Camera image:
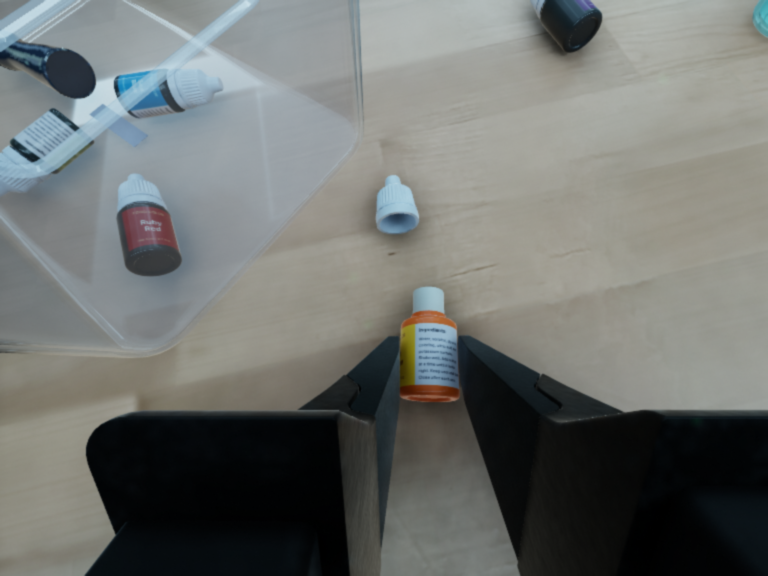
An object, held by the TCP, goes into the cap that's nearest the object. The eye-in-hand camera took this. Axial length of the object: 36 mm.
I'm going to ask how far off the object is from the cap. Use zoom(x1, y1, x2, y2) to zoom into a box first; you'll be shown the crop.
zoom(250, 110, 580, 440)
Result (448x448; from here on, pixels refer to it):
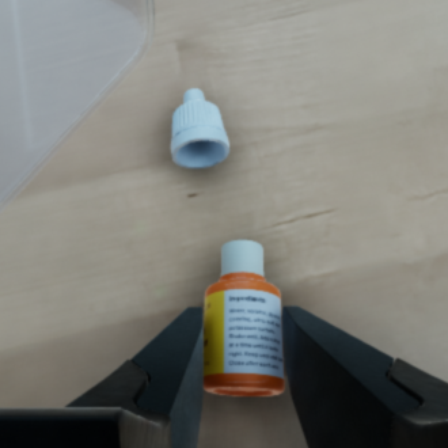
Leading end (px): (241, 248)
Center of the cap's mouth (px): (200, 154)
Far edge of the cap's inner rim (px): (202, 166)
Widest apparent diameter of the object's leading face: 41 px
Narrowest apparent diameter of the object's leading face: 17 px
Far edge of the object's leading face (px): (242, 256)
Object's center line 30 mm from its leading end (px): (242, 365)
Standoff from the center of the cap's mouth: 31 mm

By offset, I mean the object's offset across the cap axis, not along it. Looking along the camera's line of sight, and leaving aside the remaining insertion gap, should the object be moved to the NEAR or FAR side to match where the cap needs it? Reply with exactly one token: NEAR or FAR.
FAR

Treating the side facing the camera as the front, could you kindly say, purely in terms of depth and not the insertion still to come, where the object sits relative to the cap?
In front of it

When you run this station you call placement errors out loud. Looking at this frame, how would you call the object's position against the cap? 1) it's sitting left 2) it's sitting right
2

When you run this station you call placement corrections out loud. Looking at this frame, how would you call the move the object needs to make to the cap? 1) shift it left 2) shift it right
1

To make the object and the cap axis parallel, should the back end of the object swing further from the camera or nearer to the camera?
Further

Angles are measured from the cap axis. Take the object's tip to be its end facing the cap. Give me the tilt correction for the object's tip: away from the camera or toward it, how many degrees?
Toward the camera, 6°

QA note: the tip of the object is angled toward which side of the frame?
Right

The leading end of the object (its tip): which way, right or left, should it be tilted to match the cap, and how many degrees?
Left, 7°

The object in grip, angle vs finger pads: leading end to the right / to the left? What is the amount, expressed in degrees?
Right, 3°
